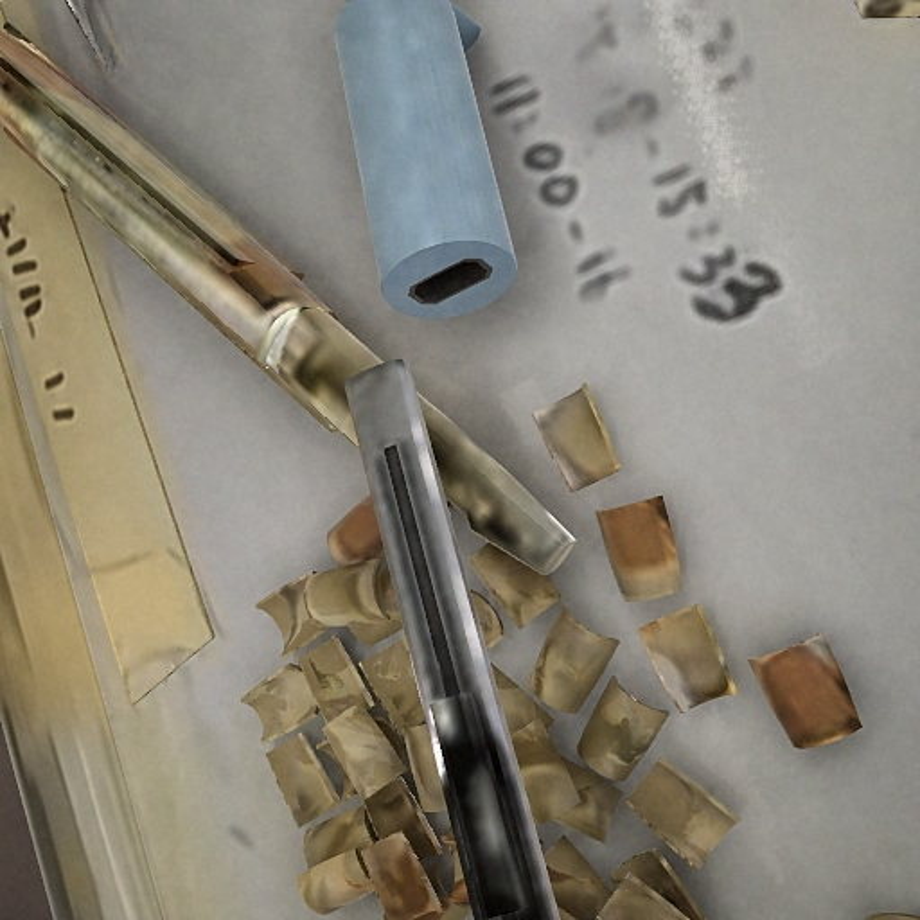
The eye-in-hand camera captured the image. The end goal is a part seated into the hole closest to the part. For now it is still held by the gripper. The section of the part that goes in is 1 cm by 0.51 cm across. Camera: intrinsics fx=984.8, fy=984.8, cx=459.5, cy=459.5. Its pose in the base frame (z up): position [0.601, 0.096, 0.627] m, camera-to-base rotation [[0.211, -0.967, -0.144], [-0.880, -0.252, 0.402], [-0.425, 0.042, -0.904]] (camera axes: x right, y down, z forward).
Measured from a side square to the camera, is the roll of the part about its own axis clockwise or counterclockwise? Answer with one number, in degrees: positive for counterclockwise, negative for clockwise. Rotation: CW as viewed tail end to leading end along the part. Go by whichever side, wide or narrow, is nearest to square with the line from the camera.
17

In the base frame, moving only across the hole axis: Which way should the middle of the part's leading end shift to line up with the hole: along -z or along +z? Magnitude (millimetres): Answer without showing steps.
1.4 mm +z

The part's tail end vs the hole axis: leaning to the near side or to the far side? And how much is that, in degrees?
1 degree to the far side

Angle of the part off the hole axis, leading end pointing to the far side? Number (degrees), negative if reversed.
-1

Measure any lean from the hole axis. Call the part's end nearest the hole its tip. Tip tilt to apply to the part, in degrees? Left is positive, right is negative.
-4°

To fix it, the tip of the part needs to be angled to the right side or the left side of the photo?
It needs to be angled to the right side.

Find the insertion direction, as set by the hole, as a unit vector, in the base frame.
[0.78, 0.54, -0.30]

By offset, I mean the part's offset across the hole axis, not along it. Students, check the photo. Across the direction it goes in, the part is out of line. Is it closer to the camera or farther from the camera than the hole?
Farther

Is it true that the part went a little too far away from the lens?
Yes

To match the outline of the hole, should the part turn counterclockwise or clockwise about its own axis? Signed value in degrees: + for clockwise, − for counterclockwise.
-11

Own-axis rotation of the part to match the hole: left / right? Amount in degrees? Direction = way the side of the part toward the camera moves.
11 degrees left

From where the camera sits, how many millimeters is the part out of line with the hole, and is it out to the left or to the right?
13.4 mm, to the left

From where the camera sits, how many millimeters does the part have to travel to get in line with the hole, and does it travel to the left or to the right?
13.4 mm, to the right

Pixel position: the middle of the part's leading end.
x=376, y=374

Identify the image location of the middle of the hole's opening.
x=450, y=281

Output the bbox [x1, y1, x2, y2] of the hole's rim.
[414, 261, 485, 301]

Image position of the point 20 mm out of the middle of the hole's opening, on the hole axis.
x=476, y=401

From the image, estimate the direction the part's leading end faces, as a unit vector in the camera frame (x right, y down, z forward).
[-0.25, -0.90, 0.36]

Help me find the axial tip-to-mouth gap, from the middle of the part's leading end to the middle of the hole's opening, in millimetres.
8.1

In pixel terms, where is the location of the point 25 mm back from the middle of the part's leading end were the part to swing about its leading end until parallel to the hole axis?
x=403, y=527

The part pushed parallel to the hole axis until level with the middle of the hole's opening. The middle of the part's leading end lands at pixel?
x=368, y=328
